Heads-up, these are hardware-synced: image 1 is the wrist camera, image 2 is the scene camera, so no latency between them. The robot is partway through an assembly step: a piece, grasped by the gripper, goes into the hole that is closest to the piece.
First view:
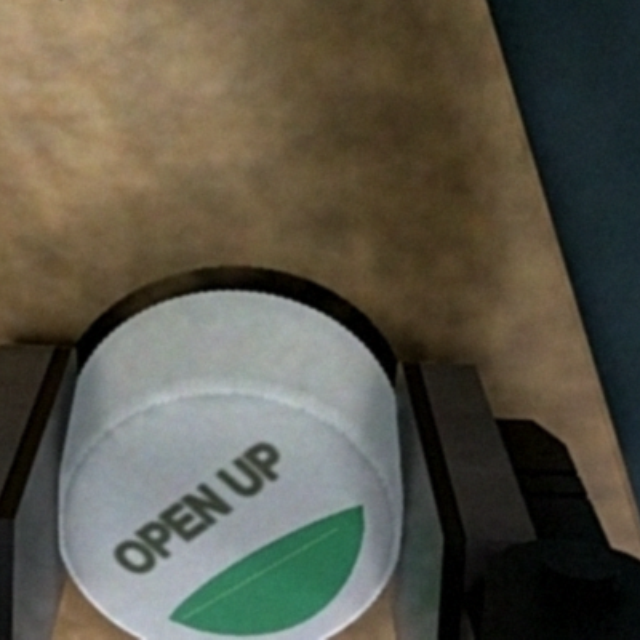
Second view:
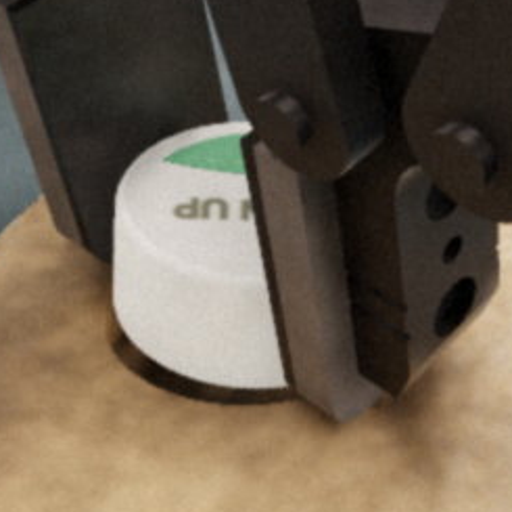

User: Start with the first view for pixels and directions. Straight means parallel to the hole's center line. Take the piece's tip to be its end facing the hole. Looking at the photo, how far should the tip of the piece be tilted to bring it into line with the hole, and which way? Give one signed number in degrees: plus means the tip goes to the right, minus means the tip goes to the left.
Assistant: -4°
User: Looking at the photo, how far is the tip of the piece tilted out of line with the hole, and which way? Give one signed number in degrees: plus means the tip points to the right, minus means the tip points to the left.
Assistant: 4°
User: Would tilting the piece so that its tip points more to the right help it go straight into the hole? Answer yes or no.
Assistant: no
